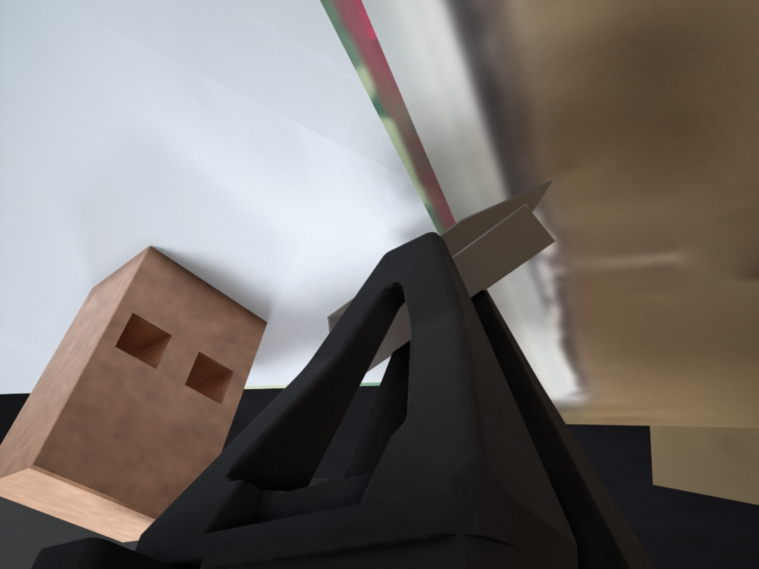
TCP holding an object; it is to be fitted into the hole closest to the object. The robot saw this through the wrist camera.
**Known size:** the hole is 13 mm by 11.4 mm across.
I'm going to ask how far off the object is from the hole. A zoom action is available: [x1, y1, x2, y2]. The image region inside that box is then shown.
[90, 140, 500, 550]
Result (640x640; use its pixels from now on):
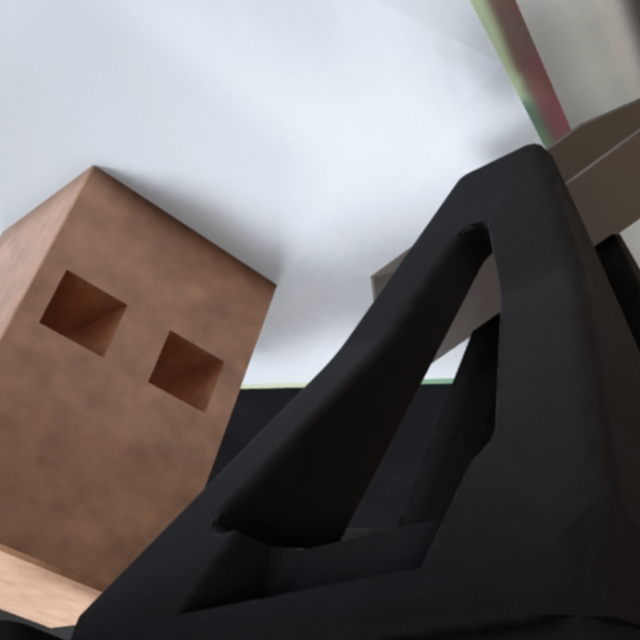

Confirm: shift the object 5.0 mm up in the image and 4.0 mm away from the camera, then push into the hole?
Not yet. Tilt the object's rear end 13° down in the image and 19° toward the camera, pivoting on its leading end. Then make that move, and guide it straight in.

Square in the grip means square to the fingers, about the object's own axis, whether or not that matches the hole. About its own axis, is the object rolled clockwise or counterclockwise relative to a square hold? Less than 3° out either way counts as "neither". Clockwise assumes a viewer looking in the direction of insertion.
neither

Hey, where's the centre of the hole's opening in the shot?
(187, 371)

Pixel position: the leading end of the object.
(399, 320)

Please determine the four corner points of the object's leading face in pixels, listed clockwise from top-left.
(370, 276), (422, 317), (429, 365), (374, 324)

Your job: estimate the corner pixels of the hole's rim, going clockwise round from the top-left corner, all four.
(170, 329), (224, 361), (204, 413), (147, 382)

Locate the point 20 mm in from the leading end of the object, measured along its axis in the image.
(505, 245)

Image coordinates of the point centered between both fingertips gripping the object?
(533, 190)

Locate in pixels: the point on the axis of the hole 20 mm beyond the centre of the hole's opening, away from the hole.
(247, 347)

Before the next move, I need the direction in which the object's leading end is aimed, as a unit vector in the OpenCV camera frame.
[-0.76, 0.56, 0.32]

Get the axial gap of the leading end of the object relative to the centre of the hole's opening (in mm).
61.7

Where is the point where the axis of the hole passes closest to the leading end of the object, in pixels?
(405, 283)

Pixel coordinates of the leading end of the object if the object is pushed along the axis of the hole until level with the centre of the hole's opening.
(179, 402)
